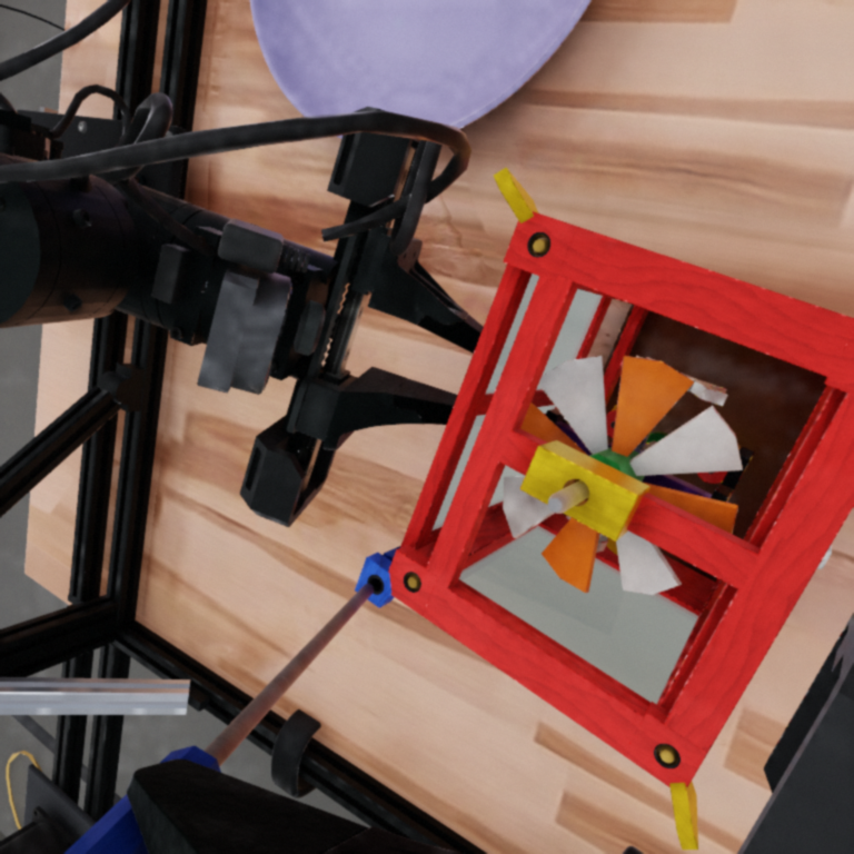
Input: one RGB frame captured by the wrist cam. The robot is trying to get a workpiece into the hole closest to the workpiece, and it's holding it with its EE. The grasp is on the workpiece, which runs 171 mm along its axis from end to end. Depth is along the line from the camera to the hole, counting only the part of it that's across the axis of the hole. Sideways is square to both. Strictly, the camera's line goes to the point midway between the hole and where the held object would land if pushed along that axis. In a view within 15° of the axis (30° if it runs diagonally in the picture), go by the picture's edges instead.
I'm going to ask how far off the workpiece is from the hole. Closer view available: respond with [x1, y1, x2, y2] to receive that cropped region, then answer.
[290, 530, 410, 650]
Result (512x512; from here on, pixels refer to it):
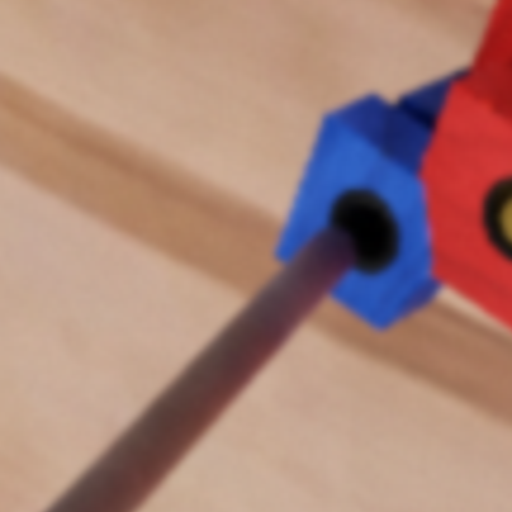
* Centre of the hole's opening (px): (364,231)
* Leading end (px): (341,241)
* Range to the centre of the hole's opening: 26.7 cm
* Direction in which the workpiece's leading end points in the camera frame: [0.17, -0.03, 0.99]
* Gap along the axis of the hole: 3.6 mm
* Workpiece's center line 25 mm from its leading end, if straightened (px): (165,330)
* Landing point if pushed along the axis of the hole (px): (365,229)
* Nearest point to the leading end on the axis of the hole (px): (340,243)
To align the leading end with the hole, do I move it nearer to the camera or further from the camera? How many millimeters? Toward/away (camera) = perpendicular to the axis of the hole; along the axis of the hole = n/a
0.2 mm further
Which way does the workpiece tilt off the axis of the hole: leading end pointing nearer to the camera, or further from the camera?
Further
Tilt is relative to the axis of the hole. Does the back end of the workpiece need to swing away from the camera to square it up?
Yes
